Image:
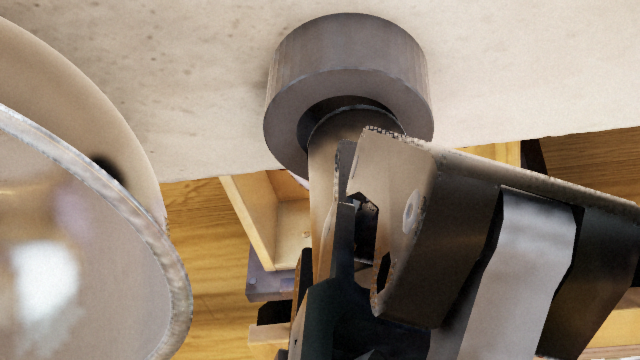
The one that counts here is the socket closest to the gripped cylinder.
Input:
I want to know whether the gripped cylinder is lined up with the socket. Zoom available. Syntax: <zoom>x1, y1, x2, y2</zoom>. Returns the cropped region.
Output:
<zoom>210, 40, 440, 270</zoom>
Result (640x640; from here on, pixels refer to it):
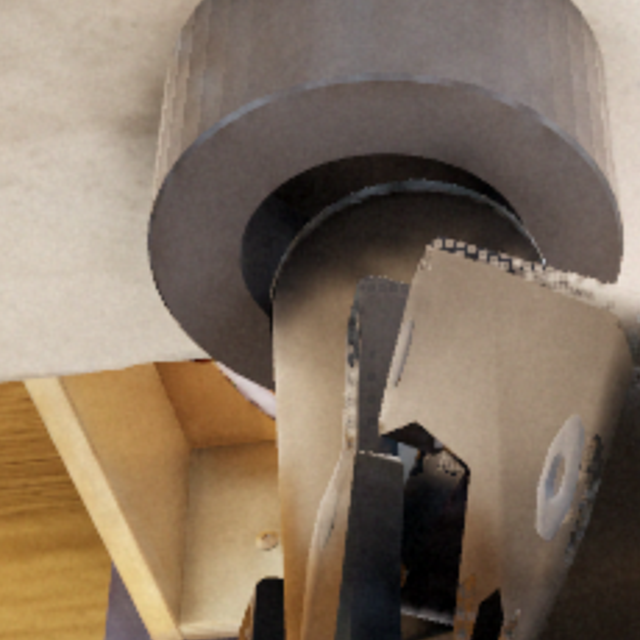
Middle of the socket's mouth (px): (384, 261)
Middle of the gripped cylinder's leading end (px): (409, 306)
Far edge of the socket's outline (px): (384, 358)
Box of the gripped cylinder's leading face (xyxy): [269, 180, 549, 423]
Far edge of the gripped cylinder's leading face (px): (412, 424)
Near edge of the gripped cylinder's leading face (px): (406, 178)
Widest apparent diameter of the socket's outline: 290 px
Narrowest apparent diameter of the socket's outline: 203 px
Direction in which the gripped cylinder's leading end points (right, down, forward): [-0.04, -0.52, 0.85]
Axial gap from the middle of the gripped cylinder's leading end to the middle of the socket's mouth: 7.1 mm
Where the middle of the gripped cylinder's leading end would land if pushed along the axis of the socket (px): (409, 263)
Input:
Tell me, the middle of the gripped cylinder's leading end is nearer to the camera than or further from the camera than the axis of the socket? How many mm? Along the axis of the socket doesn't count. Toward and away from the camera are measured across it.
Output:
Further, 0.4 mm
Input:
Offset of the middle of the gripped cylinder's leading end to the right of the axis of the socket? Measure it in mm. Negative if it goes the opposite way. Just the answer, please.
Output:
3.0
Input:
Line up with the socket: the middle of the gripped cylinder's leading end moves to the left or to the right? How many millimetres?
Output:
Left, 3.0 mm
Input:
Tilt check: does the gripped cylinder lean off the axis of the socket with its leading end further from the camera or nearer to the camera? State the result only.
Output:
Further
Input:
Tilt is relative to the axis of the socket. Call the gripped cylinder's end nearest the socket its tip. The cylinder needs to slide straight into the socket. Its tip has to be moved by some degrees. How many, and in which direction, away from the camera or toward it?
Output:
17.7 degrees, toward the camera.
